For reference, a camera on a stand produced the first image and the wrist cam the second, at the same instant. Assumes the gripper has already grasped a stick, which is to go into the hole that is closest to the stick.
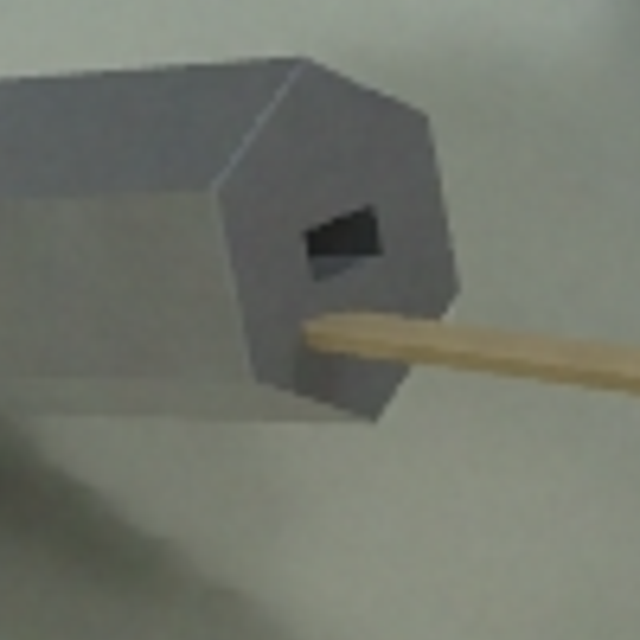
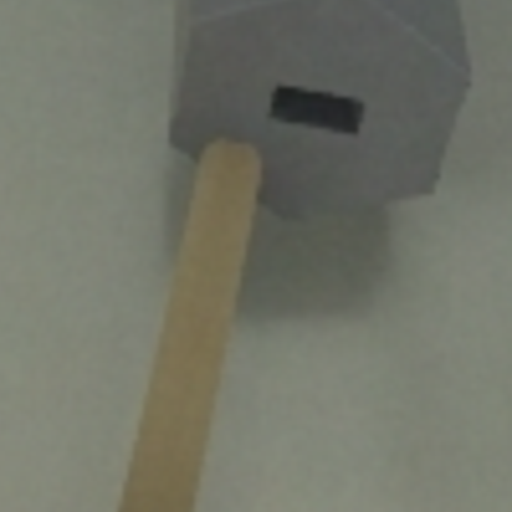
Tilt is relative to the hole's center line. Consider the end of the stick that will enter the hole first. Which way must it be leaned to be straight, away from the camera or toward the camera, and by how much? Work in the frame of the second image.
Away from the camera, 2°

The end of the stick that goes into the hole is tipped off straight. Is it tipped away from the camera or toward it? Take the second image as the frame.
toward

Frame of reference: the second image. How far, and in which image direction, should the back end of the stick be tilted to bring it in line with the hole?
7° to the right

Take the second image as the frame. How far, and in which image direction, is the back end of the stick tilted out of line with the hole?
7° to the left

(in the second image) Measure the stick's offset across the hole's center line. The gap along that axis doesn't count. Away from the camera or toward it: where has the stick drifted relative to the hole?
Away from it

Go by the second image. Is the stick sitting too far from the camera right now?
Yes

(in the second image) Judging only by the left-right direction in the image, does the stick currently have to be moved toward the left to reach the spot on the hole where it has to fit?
No

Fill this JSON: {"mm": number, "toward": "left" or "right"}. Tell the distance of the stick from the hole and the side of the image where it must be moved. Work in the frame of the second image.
{"mm": 7.6, "toward": "right"}
